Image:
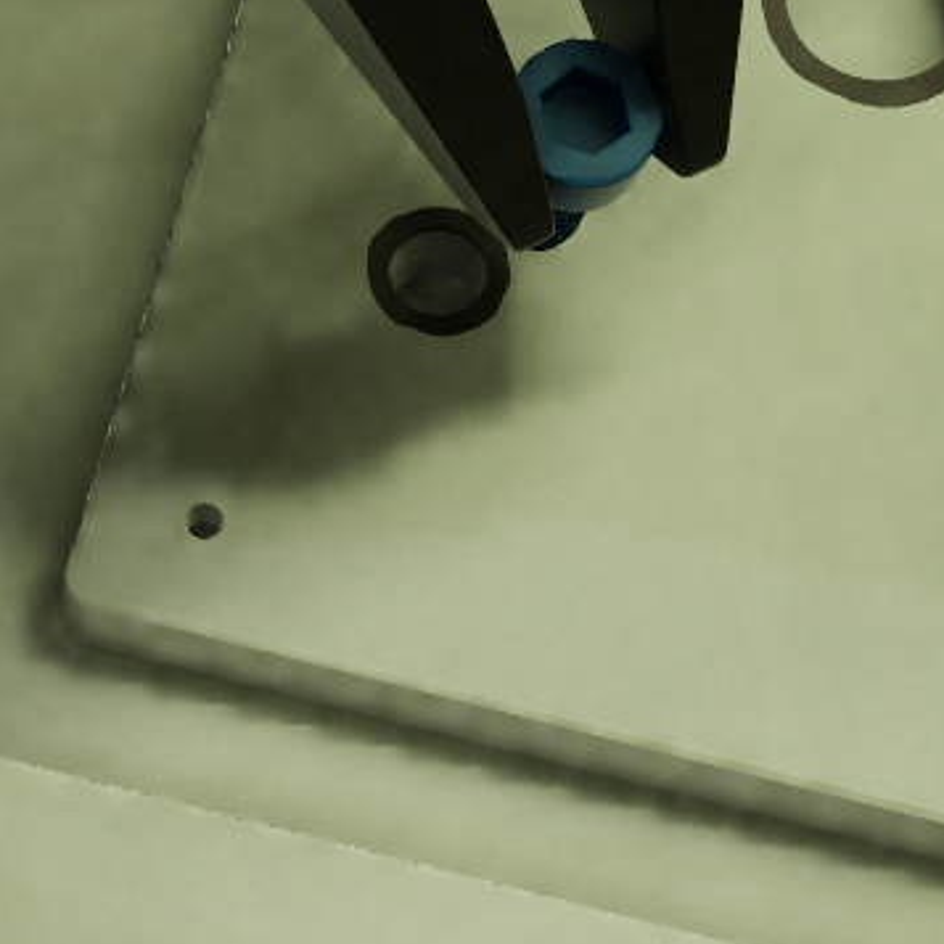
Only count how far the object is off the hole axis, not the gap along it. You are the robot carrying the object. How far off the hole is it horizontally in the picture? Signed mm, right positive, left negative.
+8 mm

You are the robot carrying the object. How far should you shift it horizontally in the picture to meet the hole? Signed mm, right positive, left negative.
-8 mm

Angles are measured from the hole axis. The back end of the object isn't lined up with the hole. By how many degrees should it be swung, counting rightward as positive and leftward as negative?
-7°

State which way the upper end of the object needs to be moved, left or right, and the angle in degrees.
Left, 7 degrees

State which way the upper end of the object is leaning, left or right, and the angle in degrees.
Right, 7 degrees

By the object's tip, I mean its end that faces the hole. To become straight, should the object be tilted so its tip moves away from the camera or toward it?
It should be tilted so its tip moves toward the camera.

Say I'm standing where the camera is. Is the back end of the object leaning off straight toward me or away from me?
Toward

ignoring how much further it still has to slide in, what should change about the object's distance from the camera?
make it closer

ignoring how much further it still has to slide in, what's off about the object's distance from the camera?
it's too far
